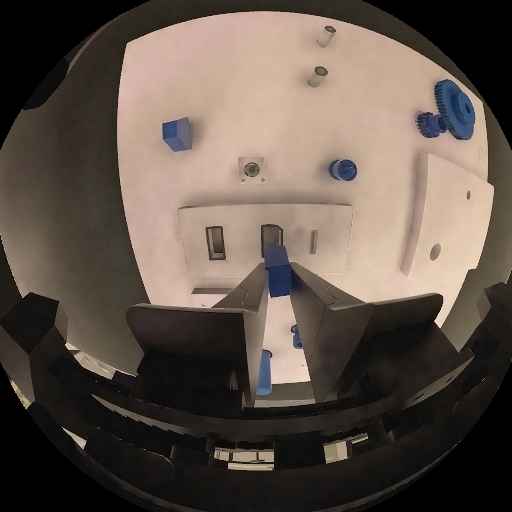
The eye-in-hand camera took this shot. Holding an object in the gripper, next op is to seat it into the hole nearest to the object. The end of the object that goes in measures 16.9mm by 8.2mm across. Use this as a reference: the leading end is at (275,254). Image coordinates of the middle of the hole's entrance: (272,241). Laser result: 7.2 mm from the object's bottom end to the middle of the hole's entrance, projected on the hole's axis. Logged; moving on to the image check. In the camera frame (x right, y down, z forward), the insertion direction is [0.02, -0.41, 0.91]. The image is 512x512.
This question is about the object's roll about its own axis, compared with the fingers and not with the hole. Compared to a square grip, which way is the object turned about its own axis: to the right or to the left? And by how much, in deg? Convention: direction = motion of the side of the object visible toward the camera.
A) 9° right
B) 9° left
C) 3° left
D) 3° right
B
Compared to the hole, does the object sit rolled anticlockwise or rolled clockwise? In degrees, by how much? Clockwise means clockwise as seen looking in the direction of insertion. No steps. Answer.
Anticlockwise, 9°
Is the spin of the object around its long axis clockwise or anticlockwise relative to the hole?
Anticlockwise
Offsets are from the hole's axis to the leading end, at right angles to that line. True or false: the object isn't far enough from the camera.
False
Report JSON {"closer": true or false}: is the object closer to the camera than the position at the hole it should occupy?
{"closer": false}
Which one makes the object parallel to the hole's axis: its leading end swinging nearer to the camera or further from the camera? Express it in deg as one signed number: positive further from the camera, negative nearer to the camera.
9
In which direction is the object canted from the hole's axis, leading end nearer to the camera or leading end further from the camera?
Nearer
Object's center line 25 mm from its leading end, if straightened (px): (279,274)
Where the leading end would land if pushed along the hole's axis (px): (274,249)
